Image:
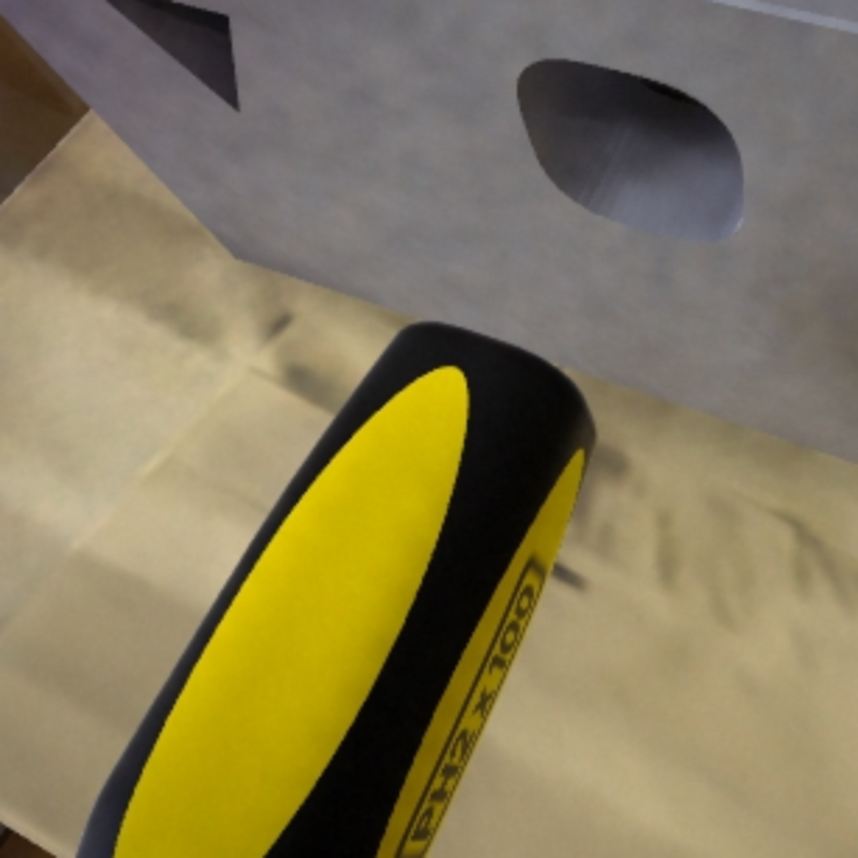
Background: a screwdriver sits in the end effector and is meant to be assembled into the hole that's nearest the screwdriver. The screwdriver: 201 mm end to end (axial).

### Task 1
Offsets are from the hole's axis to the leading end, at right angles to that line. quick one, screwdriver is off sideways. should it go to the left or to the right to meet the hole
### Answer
to the right
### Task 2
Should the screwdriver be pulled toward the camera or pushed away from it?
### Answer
pulled
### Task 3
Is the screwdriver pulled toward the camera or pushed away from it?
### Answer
pushed
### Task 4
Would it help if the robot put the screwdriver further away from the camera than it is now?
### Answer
No
